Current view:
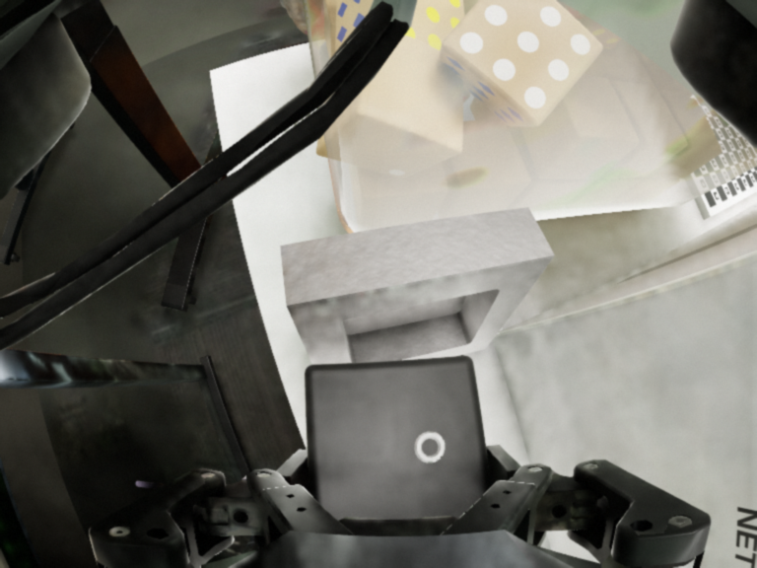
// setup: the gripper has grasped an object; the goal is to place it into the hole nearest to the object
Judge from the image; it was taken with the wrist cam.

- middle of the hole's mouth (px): (418, 335)
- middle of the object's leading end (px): (383, 377)
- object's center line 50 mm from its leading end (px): (393, 476)
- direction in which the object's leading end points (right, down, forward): [-0.10, -0.89, 0.45]
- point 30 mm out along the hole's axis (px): (434, 389)
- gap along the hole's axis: 18 mm
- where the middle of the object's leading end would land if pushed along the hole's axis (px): (375, 346)
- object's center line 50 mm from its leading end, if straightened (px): (406, 473)
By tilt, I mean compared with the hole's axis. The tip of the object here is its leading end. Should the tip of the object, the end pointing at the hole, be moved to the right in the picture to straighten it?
No
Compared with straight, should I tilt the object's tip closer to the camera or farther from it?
Farther from the camera.
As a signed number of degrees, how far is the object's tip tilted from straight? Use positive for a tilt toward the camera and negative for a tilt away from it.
+2.0°
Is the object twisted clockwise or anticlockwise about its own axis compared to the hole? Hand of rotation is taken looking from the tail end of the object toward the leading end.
clockwise
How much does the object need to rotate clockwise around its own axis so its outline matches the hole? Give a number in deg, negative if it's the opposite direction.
-6.9
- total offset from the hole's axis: 23 mm
